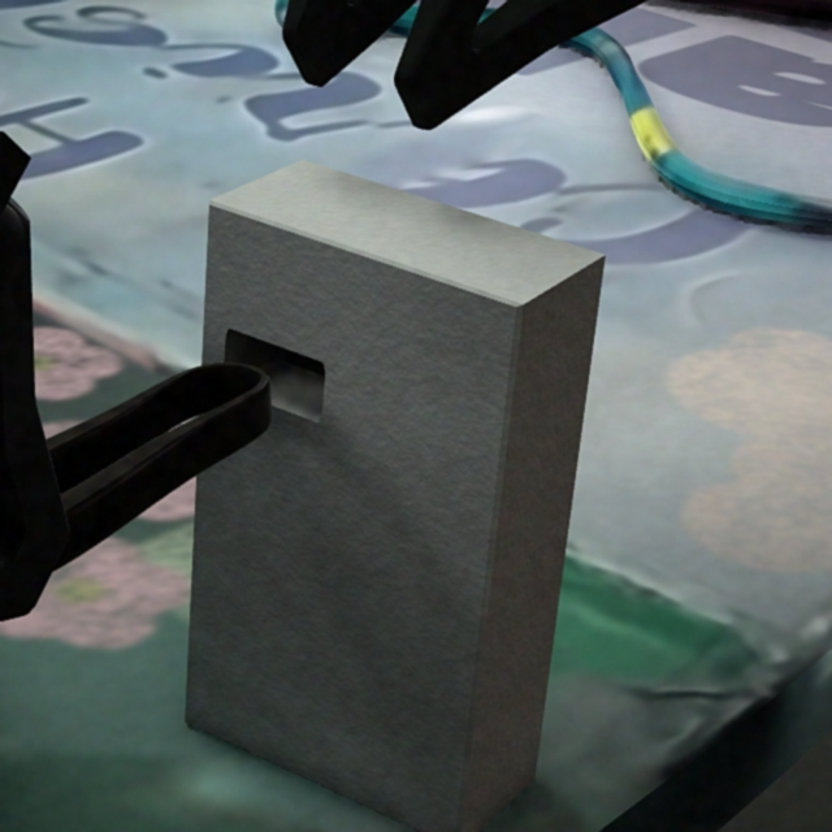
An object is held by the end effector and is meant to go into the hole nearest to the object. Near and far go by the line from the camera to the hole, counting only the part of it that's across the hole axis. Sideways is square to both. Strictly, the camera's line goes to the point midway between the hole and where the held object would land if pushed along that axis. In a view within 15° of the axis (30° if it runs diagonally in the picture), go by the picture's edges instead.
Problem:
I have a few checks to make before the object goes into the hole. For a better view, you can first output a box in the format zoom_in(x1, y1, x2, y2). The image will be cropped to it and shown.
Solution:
zoom_in(20, 280, 410, 670)
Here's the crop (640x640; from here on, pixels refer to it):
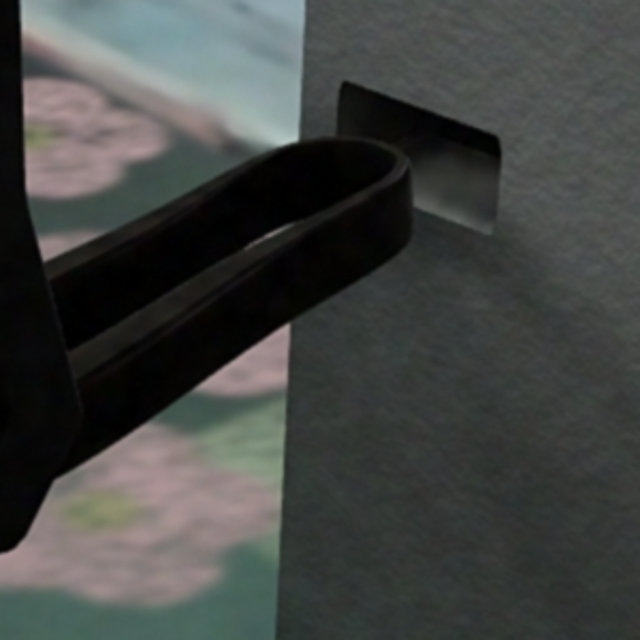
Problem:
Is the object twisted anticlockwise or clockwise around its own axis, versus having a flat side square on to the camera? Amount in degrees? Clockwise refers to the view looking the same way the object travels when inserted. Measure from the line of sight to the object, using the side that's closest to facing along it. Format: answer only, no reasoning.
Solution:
34° clockwise
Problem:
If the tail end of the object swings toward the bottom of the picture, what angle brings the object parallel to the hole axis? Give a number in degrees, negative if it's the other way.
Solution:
0
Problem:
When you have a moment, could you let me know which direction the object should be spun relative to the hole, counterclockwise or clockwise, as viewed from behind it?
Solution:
Clockwise
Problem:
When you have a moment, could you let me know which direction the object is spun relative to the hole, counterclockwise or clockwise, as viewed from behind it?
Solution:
Counterclockwise
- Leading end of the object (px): (380, 175)
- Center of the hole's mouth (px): (416, 157)
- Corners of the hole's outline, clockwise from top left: (338, 78), (503, 137), (495, 237), (333, 176)
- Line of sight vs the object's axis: 43°
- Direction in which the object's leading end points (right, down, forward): [0.53, -0.34, 0.77]
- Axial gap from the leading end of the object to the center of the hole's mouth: 6.5 mm
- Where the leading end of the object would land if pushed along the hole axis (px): (417, 155)
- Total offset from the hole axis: 0.2 mm
